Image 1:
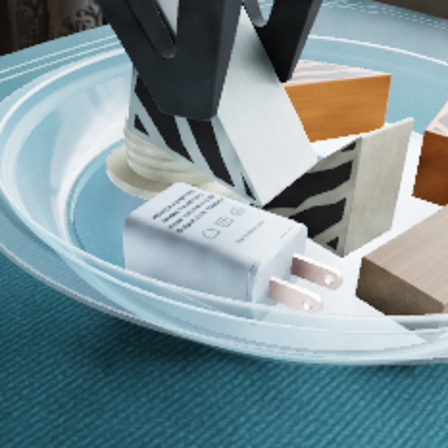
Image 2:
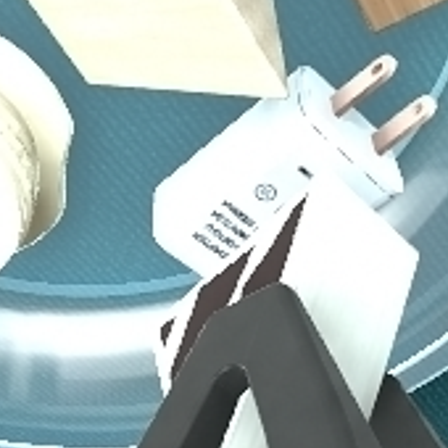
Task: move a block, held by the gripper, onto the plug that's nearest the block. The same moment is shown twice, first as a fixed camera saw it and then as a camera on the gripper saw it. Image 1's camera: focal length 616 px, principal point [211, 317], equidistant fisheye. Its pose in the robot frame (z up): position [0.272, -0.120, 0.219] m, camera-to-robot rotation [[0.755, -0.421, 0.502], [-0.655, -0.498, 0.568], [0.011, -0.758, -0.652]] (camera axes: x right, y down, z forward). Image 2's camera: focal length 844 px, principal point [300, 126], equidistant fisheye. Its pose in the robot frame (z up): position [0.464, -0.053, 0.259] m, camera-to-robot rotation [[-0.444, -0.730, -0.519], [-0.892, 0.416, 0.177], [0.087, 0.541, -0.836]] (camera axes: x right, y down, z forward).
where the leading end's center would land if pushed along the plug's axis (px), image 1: [221, 217]
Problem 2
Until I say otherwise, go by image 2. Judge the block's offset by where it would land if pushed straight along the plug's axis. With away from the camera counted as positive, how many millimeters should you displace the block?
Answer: 2 mm
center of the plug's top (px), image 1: [215, 218]
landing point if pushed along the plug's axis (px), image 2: [278, 213]
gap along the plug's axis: 21 mm
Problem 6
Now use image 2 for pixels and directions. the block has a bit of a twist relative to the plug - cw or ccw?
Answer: cw
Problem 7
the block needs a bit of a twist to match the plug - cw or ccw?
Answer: ccw
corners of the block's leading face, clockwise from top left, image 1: [125, 131], [192, 95], [318, 163], [260, 209]
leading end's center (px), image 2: [286, 290]
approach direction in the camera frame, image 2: [-0.09, -0.54, 0.84]
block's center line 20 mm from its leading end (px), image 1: [237, 77]
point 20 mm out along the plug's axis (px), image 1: [216, 151]
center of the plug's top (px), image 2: [278, 220]
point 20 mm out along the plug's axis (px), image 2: [285, 292]
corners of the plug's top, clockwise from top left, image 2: [154, 245], [317, 113], [405, 194], [245, 310]
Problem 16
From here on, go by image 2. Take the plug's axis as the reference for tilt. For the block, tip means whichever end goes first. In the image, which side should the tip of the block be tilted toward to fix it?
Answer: Right
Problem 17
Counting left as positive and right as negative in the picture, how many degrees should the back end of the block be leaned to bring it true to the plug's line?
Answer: 12°
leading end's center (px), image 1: [222, 145]
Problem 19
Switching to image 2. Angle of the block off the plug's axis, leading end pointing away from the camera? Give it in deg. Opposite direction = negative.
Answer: 5
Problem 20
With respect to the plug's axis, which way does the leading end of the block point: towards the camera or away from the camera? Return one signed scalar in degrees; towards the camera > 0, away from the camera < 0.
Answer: -5
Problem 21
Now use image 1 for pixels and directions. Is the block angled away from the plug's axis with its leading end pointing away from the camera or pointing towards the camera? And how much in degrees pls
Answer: 10° away
